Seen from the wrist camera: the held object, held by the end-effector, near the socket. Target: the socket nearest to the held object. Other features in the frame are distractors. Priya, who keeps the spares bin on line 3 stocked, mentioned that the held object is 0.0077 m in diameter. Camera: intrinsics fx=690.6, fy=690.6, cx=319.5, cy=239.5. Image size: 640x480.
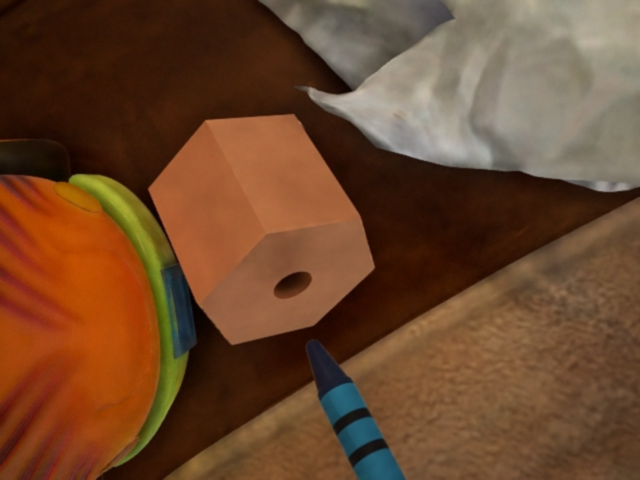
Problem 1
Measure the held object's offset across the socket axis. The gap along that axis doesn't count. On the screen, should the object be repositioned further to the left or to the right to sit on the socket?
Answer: It should be repositioned further to the right.
